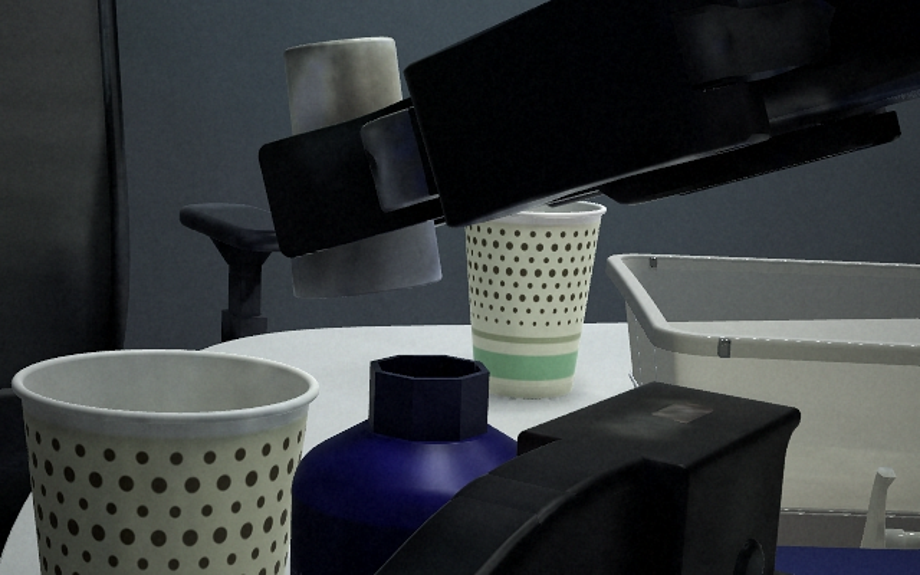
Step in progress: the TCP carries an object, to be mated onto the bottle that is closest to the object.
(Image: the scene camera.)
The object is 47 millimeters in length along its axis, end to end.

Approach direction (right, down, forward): [-0.04, 0.99, 0.16]
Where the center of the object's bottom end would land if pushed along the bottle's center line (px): (366, 356)
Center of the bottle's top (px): (429, 366)
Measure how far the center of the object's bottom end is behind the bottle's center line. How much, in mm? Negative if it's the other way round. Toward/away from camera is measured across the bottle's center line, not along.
7.5
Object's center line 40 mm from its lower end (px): (343, 80)
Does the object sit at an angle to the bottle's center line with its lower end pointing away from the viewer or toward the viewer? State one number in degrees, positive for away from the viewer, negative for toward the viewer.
-4
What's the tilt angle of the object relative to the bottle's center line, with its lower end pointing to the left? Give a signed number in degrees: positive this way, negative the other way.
-9
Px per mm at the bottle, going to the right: 5.3
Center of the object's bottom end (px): (368, 288)
